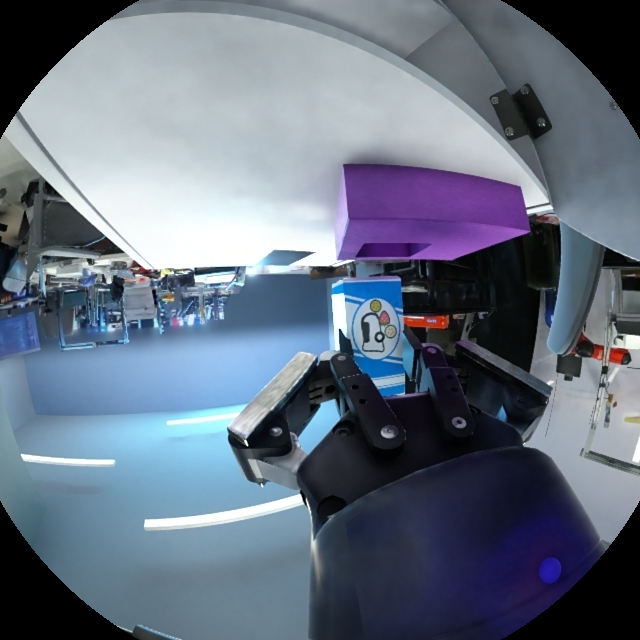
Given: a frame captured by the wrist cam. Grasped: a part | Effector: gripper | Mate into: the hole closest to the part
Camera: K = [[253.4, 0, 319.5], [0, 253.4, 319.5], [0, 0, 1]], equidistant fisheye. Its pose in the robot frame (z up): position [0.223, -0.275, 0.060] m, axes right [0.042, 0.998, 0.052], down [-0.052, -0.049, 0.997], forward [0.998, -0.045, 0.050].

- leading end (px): [363, 279]
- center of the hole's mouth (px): [390, 250]
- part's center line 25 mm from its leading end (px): [366, 316]
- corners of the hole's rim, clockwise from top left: [364, 242], [434, 243], [410, 257], [354, 257]
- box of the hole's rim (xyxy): [354, 242, 434, 257]
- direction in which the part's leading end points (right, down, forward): [-0.08, -1.00, -0.06]
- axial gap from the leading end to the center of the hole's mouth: 16.6 mm
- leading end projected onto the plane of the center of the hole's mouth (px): [362, 255]
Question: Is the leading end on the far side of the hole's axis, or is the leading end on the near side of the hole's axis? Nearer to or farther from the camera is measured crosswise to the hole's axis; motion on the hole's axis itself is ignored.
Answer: far side
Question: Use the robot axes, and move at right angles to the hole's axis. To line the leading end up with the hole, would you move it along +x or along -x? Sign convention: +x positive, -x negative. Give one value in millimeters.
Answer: -14.5
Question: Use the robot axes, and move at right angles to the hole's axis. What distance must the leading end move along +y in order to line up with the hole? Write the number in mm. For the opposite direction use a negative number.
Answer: 16.9
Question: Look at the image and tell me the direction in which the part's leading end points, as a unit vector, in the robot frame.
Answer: [-0.01, -0.02, -1.00]
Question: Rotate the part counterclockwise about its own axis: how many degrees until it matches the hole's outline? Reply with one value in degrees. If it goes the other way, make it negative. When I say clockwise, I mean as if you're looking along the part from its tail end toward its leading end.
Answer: 8
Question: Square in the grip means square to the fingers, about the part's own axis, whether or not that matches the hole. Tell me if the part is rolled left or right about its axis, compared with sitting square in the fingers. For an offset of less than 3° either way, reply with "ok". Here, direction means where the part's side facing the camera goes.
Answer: right
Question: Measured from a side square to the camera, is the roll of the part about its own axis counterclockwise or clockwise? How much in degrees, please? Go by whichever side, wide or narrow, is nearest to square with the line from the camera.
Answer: 18° clockwise
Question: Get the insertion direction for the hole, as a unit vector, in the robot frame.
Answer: [0.00, 0.00, -1.00]
